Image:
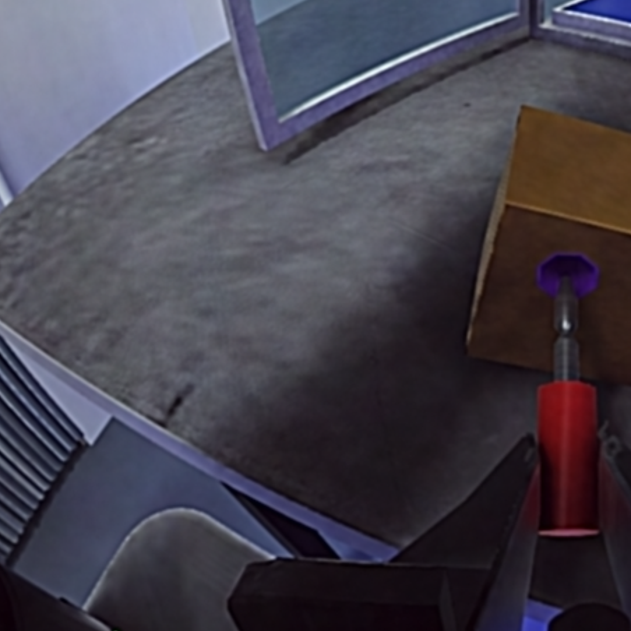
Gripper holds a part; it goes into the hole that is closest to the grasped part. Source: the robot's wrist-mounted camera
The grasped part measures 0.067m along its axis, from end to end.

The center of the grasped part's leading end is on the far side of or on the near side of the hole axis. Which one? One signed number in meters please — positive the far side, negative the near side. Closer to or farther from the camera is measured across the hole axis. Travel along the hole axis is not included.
-0.002

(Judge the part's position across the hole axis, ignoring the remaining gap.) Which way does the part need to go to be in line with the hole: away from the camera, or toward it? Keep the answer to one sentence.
It needs to go away from the camera.

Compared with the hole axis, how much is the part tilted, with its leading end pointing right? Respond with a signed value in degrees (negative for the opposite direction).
-1

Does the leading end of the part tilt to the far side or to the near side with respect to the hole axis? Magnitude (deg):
near side, 16°

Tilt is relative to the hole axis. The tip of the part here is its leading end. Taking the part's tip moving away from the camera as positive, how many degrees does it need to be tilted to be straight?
16°

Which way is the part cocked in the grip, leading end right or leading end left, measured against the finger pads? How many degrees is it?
0°
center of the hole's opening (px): (567, 276)
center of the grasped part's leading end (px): (565, 277)
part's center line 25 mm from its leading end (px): (566, 363)
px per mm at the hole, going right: 3.7
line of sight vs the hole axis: 43°
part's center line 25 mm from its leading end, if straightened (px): (564, 348)
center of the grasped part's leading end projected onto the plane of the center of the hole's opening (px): (566, 271)
